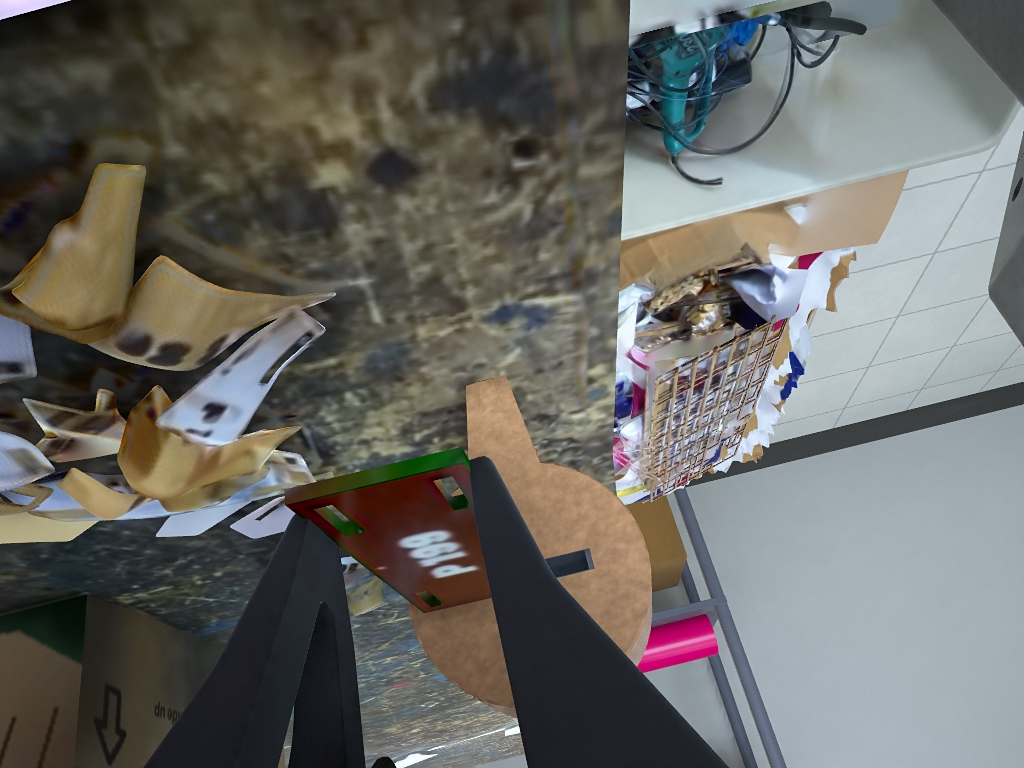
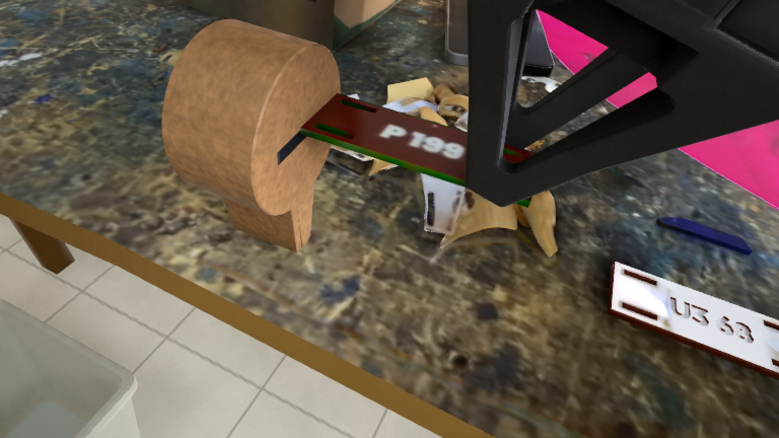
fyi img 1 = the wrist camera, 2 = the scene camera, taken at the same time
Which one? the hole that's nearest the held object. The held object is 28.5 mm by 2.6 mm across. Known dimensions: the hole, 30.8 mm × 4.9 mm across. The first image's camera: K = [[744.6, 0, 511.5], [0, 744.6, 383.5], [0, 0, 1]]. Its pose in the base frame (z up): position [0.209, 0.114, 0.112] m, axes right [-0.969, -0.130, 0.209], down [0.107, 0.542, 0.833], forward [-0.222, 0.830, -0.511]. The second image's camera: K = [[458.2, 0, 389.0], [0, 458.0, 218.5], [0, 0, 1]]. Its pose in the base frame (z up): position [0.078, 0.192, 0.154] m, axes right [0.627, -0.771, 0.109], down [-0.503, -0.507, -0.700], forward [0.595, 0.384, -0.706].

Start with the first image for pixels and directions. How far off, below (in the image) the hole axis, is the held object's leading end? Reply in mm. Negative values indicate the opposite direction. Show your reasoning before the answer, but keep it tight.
Leading end at (479,595), hole at (526,574)
Gap along the axis ≈ 0.1 mm
Pushed straight in, it lands at (479,595)
Its miss has a component of 18.8 px down in the image
Scale that way ≈ 4.07 px/mm
Offset = 18.8 / 4.07 = 4.6 mm
Final answer: 4.6
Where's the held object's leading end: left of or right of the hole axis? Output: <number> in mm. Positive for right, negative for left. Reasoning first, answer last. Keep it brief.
Leading end at (479,595), hole at (526,574)
Gap along the axis ≈ 0.1 mm
Pushed straight in, it lands at (479,595)
Its miss has a component of 46.6 px left
Scale that way ≈ 4.0 px/mm
Offset = 46.6 / 4.0 = 11.6 mm
Final answer: -11.6
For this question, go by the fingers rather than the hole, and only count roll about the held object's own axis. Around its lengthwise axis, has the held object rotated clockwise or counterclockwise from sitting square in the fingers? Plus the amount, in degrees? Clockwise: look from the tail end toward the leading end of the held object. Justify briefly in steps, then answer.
Across its leading end, its midline runs from (423,608) to (535,582)
Square in the fingers, that would run from (423,610) to (535,580)
So it's rolled about 2° clockwise
Final answer: 2° clockwise
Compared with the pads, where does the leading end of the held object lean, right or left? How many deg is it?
2° right
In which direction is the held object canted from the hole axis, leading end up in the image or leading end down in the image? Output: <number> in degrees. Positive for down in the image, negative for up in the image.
-1
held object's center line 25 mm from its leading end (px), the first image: (455,569)
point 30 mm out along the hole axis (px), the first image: (504,537)
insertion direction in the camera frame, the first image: [0.17, 0.48, 0.86]
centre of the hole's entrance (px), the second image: (302,134)
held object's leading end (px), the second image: (319,112)
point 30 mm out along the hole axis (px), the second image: (381,160)
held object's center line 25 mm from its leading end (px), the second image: (382,132)
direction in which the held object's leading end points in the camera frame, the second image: [-0.93, -0.32, 0.20]
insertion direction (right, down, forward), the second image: [-0.92, -0.33, 0.19]
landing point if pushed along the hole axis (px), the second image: (319,112)
